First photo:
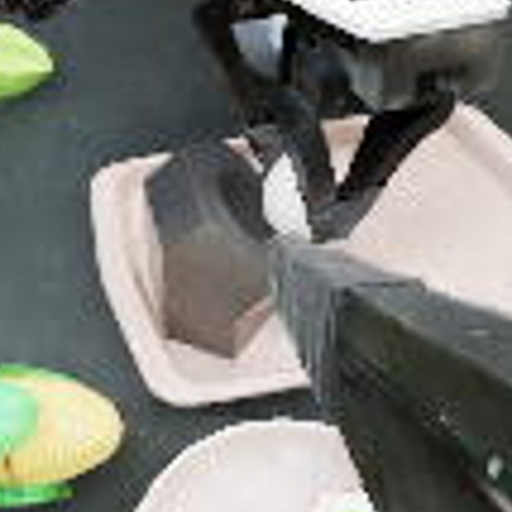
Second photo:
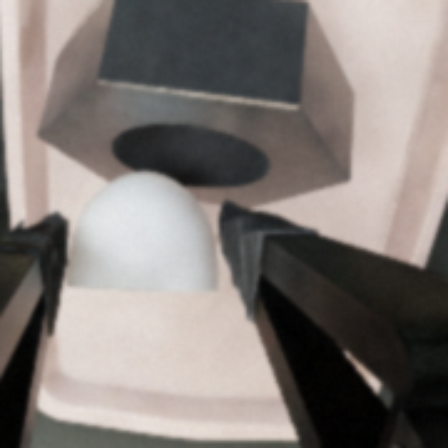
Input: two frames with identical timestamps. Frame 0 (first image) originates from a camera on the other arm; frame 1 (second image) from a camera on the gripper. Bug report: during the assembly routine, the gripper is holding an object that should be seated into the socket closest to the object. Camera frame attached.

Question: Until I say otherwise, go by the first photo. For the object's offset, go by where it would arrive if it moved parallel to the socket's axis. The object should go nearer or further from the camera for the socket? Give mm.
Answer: Further, 4.6 mm.
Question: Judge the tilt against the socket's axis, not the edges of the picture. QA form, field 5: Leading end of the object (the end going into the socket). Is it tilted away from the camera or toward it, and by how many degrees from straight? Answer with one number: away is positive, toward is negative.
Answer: -12°
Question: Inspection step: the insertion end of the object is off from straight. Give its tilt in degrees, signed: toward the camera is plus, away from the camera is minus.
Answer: 12°
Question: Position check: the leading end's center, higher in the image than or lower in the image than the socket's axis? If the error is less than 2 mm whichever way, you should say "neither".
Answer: lower
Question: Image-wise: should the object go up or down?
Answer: Up
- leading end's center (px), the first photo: (271, 224)
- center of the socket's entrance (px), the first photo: (252, 208)
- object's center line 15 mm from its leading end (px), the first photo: (301, 202)
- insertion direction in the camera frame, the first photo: [-0.61, 0.60, 0.52]
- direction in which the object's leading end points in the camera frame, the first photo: [-0.71, 0.62, 0.33]
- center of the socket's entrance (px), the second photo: (188, 159)
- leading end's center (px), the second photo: (145, 172)
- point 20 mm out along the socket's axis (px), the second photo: (176, 234)
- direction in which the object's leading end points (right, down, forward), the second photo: [0.03, -0.98, 0.18]
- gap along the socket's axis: 4.1 mm
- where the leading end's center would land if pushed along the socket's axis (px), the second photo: (147, 157)
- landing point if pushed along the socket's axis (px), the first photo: (264, 230)
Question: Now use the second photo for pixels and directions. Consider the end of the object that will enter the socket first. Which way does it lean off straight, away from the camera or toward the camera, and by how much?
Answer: Toward the camera, 9°
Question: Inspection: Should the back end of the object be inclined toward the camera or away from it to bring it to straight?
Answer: The back end should be inclined 9° toward the camera.
